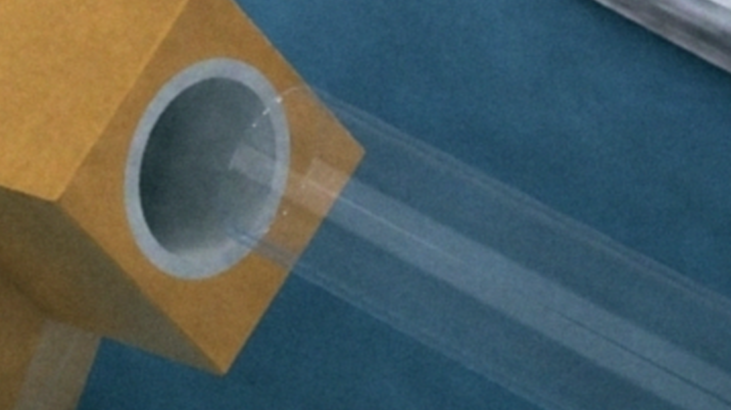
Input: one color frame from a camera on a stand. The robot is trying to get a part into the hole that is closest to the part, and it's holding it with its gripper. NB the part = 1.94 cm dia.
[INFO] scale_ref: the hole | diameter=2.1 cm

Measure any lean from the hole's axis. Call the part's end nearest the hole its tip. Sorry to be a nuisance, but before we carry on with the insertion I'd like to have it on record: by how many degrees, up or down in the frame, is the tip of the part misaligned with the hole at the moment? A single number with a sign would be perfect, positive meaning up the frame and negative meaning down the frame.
+11.1°
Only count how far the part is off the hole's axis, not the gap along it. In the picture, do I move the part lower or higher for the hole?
Move it lower in the picture.
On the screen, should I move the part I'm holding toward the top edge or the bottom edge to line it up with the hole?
bottom
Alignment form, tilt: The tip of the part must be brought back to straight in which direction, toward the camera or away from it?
The tip must be brought back 17.0° away from the camera.
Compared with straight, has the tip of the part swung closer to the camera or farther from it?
closer
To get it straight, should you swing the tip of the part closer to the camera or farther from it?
farther
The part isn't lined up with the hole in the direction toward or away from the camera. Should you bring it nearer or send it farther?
Nearer
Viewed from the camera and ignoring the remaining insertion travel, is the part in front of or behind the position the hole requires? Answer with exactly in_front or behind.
behind
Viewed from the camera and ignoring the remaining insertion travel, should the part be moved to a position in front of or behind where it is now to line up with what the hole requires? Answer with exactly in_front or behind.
in_front
